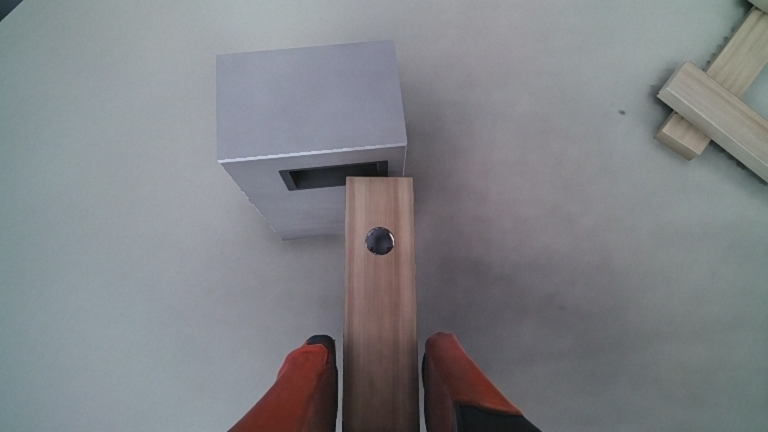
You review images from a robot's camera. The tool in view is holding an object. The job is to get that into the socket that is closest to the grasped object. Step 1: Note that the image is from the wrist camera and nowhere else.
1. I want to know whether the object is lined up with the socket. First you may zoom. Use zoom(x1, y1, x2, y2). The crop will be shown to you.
zoom(220, 110, 530, 420)
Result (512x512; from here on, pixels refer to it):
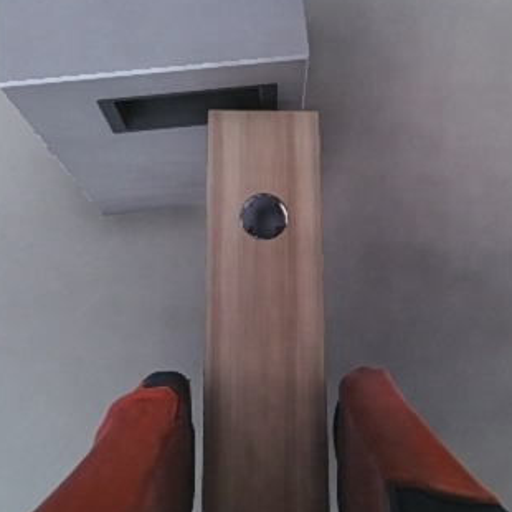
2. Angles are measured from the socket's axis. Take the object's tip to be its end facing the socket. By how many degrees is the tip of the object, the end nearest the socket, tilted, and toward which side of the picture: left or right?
5° to the right
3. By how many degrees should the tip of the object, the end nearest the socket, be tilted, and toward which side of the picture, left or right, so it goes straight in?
5° to the left
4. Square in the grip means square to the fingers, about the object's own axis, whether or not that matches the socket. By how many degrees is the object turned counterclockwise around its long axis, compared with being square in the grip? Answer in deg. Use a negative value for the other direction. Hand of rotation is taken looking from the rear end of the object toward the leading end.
-2
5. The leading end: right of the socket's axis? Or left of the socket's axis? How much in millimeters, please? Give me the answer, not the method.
Right, 12 mm
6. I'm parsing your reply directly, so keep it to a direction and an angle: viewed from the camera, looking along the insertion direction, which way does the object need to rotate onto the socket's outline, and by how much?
counterclockwise 3°
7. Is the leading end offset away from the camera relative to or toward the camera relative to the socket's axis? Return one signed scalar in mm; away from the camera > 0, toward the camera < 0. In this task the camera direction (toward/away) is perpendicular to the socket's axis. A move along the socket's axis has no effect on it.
-1
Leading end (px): (262, 117)
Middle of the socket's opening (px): (191, 109)
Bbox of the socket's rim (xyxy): [113, 87, 262, 129]
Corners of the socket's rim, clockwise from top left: (113, 101), (261, 87), (262, 116), (126, 129)
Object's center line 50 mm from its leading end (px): (265, 431)
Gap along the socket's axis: 3 mm
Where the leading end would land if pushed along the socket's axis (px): (261, 101)
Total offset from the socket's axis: 12 mm
